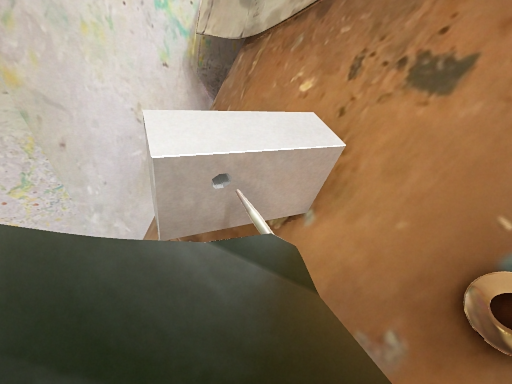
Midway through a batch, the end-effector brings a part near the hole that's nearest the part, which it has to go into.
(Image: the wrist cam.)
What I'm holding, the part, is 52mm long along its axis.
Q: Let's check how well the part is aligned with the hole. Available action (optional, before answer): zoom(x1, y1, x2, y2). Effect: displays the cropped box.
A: zoom(180, 150, 280, 250)
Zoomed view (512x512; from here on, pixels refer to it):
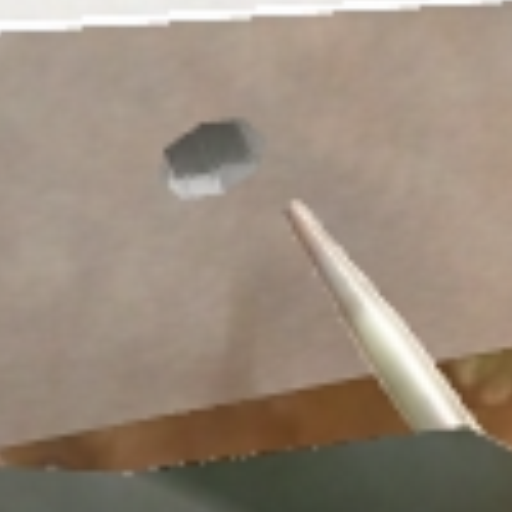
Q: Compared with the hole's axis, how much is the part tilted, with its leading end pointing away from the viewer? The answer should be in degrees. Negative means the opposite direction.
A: -17.2
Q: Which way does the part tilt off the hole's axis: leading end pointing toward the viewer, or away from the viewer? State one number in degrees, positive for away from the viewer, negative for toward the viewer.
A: -17.2
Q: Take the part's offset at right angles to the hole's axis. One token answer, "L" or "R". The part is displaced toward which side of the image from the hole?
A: R
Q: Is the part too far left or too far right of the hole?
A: right
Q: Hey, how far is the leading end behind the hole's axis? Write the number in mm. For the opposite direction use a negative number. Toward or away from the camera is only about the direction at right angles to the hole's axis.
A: 4.2
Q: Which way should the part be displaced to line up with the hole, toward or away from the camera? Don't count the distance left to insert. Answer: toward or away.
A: toward
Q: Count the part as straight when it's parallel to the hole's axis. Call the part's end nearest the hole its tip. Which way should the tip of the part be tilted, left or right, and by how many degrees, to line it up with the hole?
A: Right, 10.2 degrees
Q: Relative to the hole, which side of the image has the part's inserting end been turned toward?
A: Left
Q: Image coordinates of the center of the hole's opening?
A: (212, 159)
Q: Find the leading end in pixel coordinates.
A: (287, 202)
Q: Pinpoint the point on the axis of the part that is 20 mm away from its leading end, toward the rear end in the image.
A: (417, 388)
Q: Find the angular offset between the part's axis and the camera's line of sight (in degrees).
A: 68.7 degrees
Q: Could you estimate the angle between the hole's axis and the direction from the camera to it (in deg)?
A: 47.8 degrees
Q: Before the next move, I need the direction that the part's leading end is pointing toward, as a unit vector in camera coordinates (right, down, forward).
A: [-0.56, -0.77, 0.31]
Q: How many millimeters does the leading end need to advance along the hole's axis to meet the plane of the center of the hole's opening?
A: 4.3 mm
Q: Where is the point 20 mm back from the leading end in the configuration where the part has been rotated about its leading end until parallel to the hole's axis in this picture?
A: (370, 384)
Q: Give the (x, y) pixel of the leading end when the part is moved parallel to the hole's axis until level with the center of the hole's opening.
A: (271, 168)
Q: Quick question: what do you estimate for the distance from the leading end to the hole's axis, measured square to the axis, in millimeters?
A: 6.1 mm
